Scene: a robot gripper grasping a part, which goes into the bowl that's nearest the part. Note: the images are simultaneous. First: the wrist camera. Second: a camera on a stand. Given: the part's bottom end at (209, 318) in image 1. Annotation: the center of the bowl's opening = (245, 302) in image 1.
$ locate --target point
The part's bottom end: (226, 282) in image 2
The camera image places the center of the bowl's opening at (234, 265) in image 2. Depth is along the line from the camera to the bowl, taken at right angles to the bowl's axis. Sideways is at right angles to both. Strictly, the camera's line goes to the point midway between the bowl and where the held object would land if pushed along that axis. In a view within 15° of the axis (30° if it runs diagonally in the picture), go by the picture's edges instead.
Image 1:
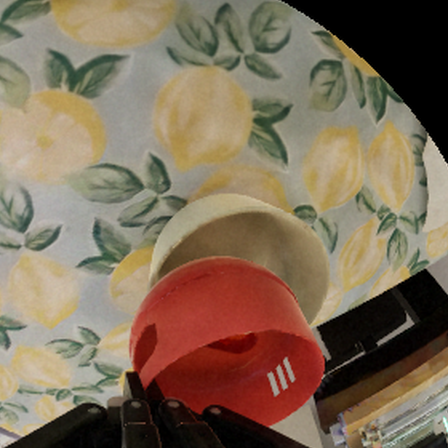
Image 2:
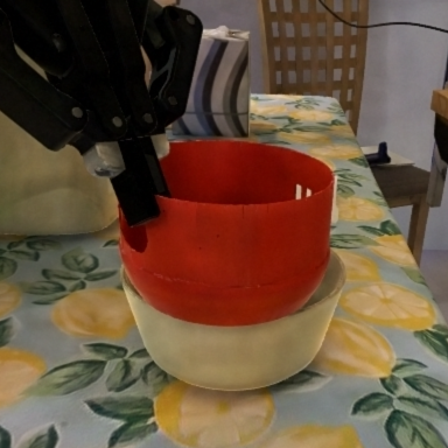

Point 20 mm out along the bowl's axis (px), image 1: (254, 322)
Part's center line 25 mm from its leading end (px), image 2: (226, 244)
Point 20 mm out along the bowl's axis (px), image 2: (234, 236)
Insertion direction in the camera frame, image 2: [-0.03, 0.82, 0.57]
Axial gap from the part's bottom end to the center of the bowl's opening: 2.0 mm
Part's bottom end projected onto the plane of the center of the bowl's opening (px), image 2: (226, 285)
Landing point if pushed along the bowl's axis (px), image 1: (209, 316)
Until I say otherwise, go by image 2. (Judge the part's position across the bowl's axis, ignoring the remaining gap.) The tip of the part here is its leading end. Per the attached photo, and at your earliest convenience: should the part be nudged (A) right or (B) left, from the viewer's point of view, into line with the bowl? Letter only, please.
A
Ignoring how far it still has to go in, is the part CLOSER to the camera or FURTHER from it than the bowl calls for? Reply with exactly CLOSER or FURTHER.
CLOSER
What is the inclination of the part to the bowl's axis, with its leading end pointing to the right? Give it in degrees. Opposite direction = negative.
-0.7
